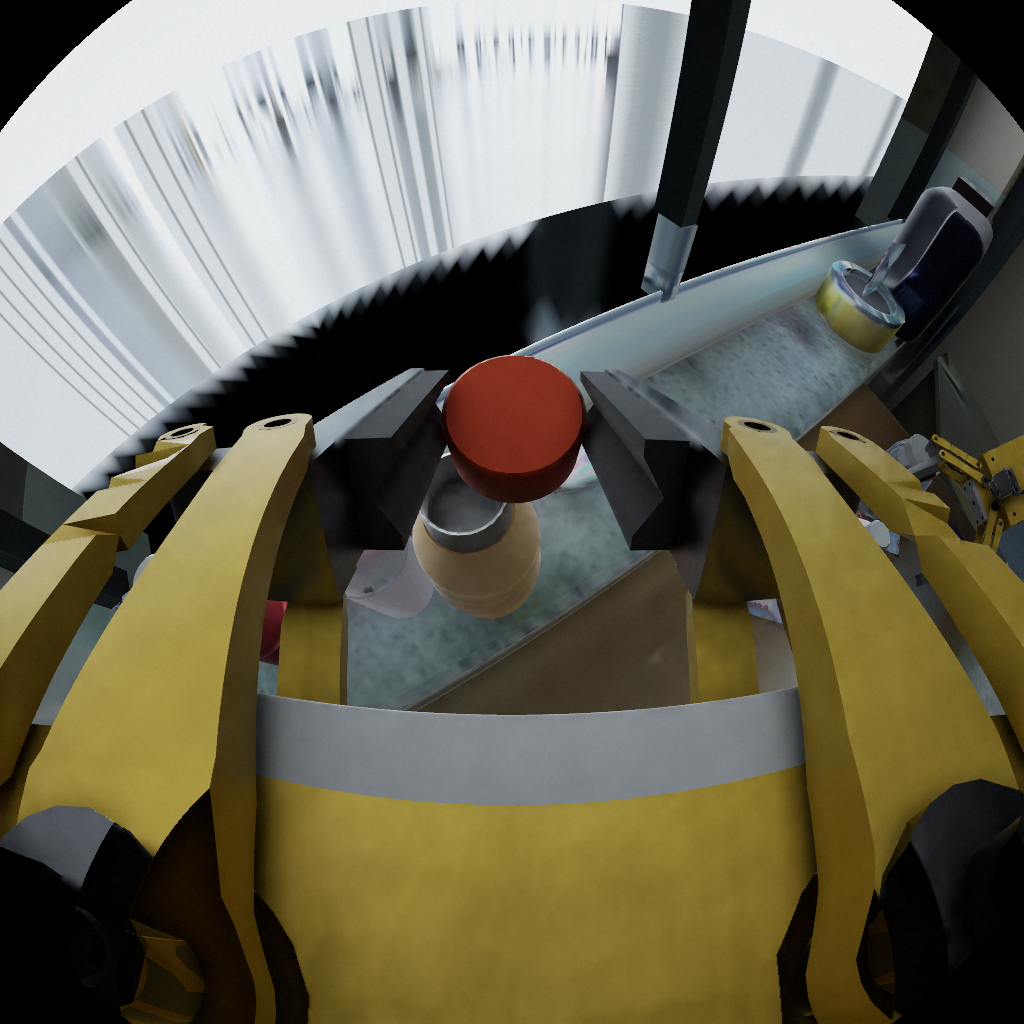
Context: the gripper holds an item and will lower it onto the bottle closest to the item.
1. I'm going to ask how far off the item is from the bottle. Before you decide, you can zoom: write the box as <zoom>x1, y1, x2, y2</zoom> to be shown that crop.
<zoom>340, 260, 730, 650</zoom>
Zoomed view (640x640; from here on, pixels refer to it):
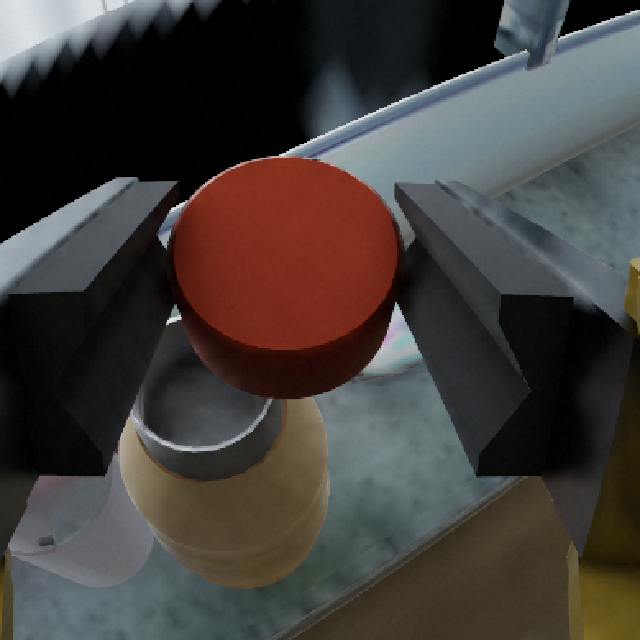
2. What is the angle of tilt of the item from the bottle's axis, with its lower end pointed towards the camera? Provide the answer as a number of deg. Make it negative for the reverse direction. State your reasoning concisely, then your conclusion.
If it were straight, the item would be seen about 31° from end-on
It's seen about 26° from end-on
Its tail end leans 31 - 26 = 5° closer to the camera, so its lower end points farther from the camera
Final answer: -5
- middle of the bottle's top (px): [200, 379]
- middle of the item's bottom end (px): [286, 299]
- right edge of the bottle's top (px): [279, 366]
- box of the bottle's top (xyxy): [121, 310, 280, 455]
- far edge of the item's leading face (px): [269, 212]
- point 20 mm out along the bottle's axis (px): [187, 337]
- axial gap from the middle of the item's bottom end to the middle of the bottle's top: 27.8 mm
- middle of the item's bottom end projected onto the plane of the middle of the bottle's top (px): [289, 364]
